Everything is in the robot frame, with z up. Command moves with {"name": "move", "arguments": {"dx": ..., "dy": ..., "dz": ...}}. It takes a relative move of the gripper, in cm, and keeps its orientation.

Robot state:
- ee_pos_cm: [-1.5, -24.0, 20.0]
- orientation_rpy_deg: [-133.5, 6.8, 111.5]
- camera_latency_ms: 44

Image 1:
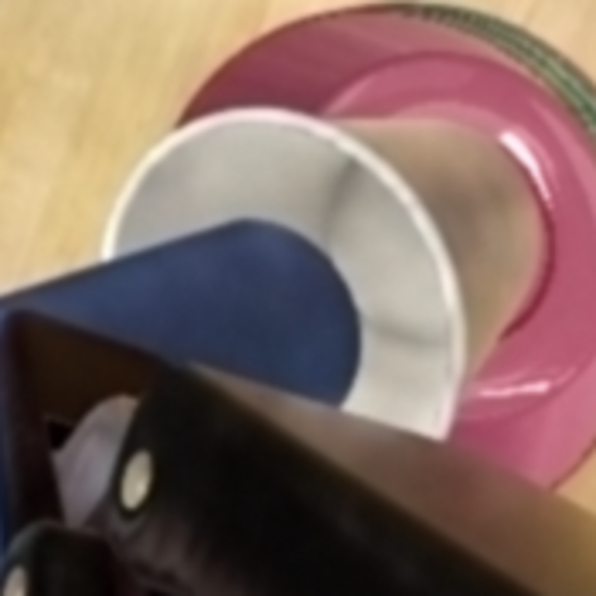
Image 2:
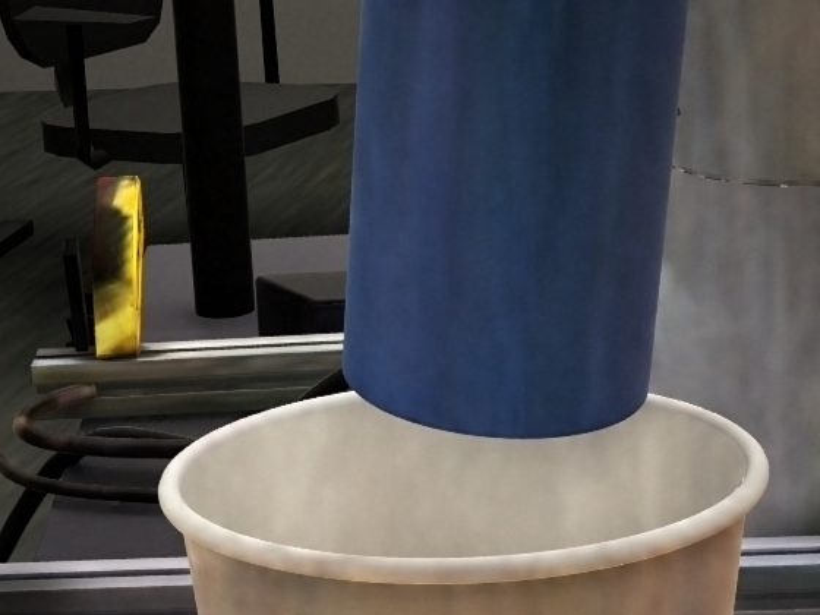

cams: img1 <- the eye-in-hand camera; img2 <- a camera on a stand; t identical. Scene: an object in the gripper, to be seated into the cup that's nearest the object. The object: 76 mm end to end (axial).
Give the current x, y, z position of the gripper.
[-1.5, -24.0, 20.0]
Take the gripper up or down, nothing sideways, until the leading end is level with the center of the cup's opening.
{"name": "move", "arguments": {"dx": 0.0, "dy": 0.0, "dz": -1.2}}
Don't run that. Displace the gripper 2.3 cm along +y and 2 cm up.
{"name": "move", "arguments": {"dx": 0.0, "dy": 2.3, "dz": 2.0}}
